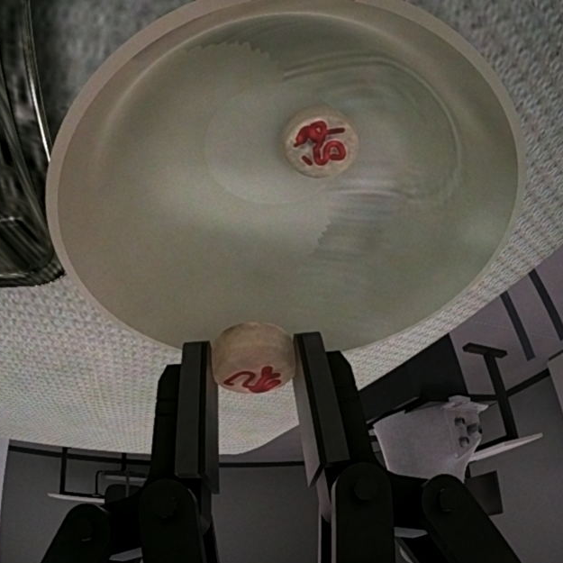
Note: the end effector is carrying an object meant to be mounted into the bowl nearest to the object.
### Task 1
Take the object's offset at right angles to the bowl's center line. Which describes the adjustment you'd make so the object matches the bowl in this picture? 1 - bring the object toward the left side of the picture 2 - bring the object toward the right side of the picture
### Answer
2
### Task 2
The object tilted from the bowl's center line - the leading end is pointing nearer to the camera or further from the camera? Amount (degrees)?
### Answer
further, 7°
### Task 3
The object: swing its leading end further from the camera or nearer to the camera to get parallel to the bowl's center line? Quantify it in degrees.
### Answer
nearer, 7°
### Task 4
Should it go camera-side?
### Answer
Yes.
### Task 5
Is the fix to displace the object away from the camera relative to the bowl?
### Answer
No
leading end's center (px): (252, 345)
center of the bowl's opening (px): (305, 256)
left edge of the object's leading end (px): (213, 350)
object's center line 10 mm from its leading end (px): (254, 373)
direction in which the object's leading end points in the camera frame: [-0.05, -0.81, 0.58]
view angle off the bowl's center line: 48°
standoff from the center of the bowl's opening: 8 mm
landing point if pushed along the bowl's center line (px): (250, 323)
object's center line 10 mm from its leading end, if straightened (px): (254, 375)
